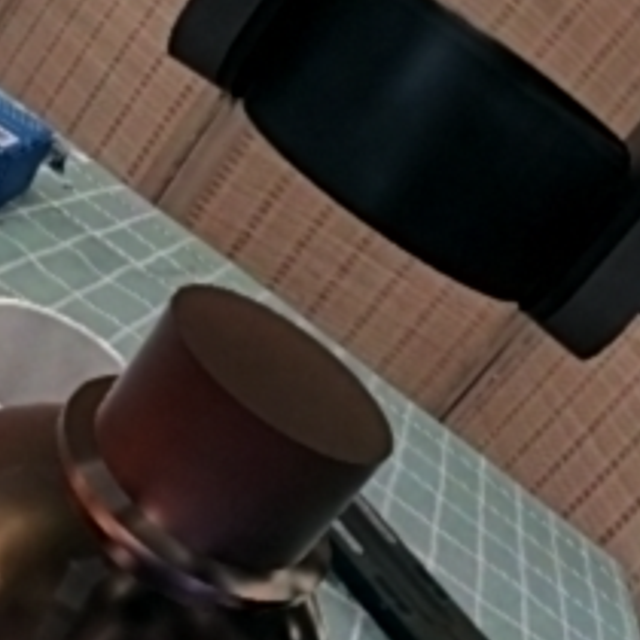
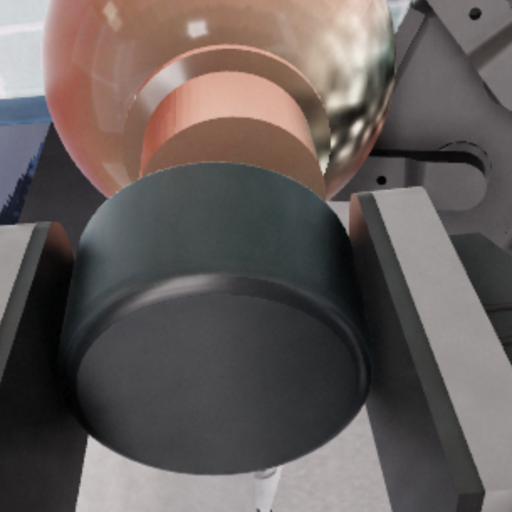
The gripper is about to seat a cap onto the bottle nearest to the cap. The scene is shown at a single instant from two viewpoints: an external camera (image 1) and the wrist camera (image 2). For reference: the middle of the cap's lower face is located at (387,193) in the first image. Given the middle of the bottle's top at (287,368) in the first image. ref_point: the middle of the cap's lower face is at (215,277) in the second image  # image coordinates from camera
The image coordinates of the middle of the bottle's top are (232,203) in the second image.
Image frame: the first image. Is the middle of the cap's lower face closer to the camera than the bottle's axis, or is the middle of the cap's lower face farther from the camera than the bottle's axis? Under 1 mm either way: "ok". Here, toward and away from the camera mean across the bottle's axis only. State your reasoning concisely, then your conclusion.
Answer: The first image: leading end at (387,193), bottle at (287,368)
The second image: leading end at (215,277), bottle at (232,203)
Let g be the gap along the axis, d the offset away from the first image's camera, and s the offset to the right in the first image
s ≈ -2.6 mm
In the first image it looks 17.7 mm out along the axis: 0.94 g + 0.35 d + 0.01 s = 17.7
In the second image it looks 8.0 mm out along the axis: 0.54 g - 0.84 d - 0.01 s = 8.0
Solving: g = 18.1 mm, d = 2.1 mm
So: Farther
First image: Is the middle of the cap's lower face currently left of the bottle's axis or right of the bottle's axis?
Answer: Left
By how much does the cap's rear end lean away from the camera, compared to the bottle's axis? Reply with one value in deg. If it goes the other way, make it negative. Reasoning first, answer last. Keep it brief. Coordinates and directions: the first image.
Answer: If it were straight, the cap would be seen about 82° from end-on
It's seen about 79° from end-on
Its rear end leans 82 - 79 = 3° closer to the camera, so its leading end points farther from the camera
So: -3
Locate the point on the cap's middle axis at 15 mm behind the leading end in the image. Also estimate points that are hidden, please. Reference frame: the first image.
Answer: (489,59)
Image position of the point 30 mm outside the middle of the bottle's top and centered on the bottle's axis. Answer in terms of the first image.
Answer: (495,107)
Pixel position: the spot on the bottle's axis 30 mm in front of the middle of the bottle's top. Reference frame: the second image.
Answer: (247,366)
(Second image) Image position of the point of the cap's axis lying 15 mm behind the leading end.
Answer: (217,382)
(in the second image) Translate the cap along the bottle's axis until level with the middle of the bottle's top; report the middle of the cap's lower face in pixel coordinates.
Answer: (211,191)
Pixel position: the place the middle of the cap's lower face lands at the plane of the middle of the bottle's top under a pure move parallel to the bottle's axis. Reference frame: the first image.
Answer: (270,345)
